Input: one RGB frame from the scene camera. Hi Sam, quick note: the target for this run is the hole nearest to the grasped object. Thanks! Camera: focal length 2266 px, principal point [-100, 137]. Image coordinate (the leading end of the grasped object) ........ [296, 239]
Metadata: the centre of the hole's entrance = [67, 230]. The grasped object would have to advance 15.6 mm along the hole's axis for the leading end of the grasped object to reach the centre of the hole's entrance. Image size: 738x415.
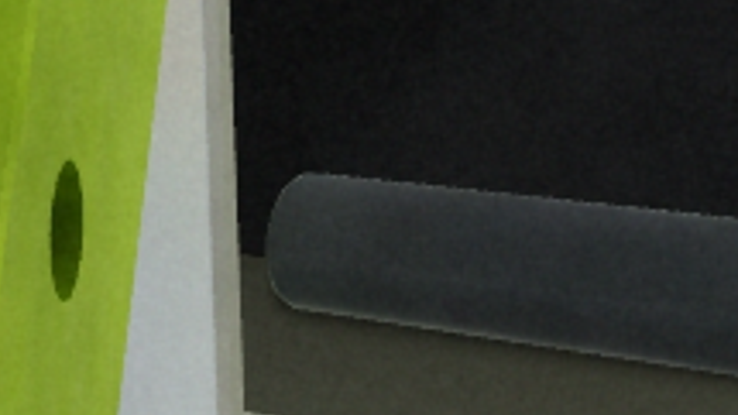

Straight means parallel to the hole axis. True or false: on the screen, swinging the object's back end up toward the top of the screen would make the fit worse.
False
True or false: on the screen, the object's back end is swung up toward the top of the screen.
False
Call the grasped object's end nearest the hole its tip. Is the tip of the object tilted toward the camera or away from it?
away
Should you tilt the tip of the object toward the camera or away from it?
toward
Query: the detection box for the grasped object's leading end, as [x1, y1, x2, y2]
[260, 171, 331, 306]
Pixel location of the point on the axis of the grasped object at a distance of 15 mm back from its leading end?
[506, 266]
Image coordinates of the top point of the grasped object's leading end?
[303, 170]
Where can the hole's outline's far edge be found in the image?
[83, 231]
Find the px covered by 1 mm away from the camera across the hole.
3.4
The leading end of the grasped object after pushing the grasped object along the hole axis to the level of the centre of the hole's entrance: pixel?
[67, 229]
